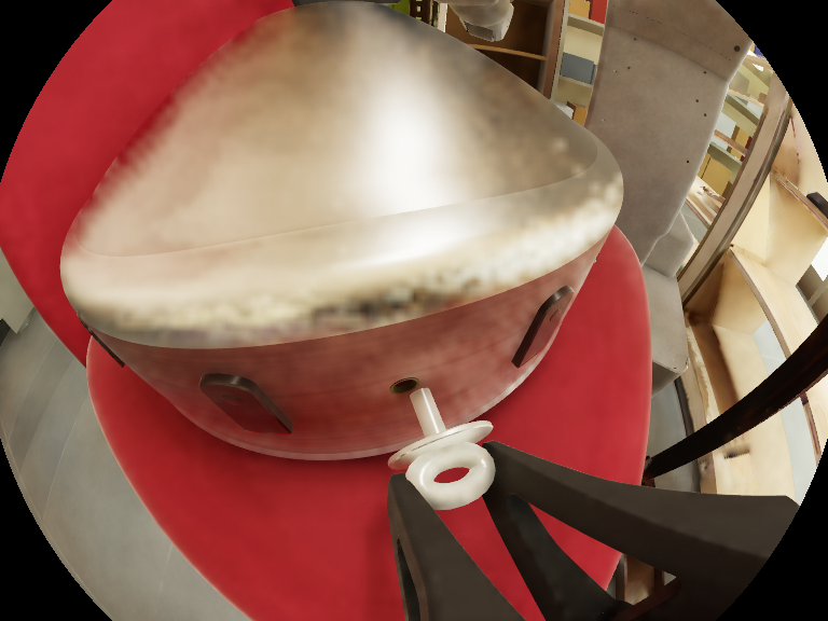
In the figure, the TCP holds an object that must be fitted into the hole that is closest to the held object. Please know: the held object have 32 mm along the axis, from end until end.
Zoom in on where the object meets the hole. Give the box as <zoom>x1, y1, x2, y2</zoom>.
<zoom>310, 370, 490, 550</zoom>
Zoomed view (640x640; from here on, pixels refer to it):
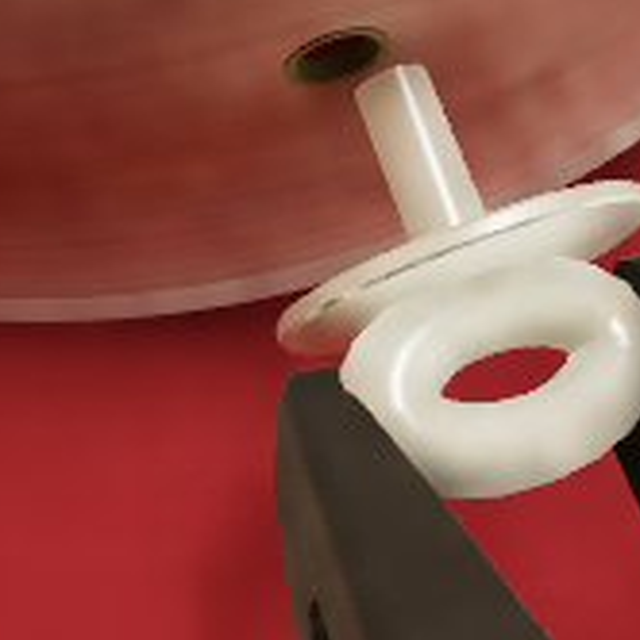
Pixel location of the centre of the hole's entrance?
[337, 60]
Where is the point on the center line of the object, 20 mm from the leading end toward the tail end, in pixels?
[489, 329]
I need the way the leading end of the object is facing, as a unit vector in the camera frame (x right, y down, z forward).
[-0.33, -0.73, 0.60]
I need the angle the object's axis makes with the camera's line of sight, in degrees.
68
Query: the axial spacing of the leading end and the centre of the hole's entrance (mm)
1.5
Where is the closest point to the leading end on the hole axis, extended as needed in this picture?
[343, 78]
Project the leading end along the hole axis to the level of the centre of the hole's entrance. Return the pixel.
[384, 66]
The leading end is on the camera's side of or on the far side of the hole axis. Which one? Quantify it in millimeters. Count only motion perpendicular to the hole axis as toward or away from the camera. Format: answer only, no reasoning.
3.8 mm to the far side
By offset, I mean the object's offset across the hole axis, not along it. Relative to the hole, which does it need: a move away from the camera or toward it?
toward
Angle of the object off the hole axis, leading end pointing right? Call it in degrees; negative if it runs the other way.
-1
